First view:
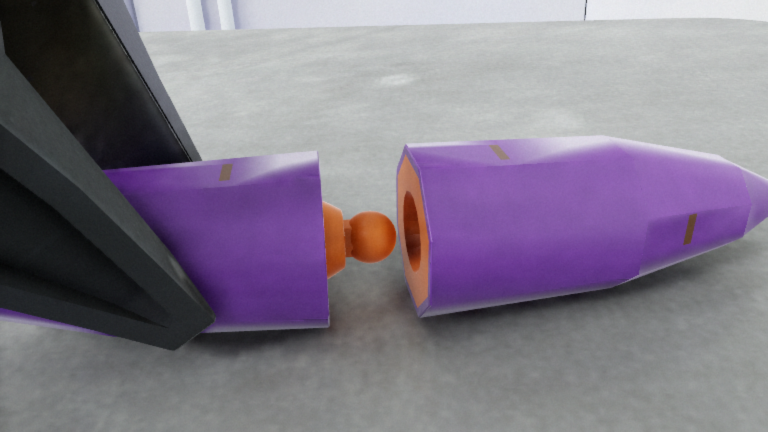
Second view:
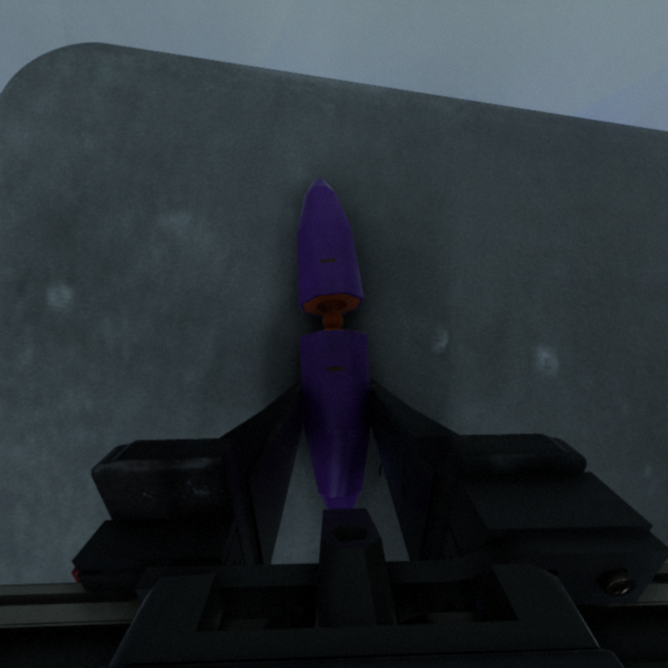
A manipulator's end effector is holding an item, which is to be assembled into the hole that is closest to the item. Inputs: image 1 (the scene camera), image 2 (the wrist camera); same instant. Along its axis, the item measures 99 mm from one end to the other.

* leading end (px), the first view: (396, 235)
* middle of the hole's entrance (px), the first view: (412, 231)
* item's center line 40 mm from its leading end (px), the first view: (200, 248)
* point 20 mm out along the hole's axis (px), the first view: (316, 242)
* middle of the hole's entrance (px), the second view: (331, 305)
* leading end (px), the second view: (332, 311)
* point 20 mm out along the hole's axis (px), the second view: (335, 341)
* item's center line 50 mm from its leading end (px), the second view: (336, 407)
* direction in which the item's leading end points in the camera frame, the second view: [-0.04, -0.97, 0.25]
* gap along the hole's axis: 3 mm
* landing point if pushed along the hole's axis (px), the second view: (331, 305)
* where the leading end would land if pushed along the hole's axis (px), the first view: (412, 233)

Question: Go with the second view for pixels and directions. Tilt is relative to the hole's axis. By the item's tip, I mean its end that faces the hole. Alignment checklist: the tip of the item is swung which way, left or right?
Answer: right

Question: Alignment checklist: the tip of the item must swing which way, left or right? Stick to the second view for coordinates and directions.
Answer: left

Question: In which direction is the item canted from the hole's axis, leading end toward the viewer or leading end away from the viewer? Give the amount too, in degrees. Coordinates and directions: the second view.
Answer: away, 1°

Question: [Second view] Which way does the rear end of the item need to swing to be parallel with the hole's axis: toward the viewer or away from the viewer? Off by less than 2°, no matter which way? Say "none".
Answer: none
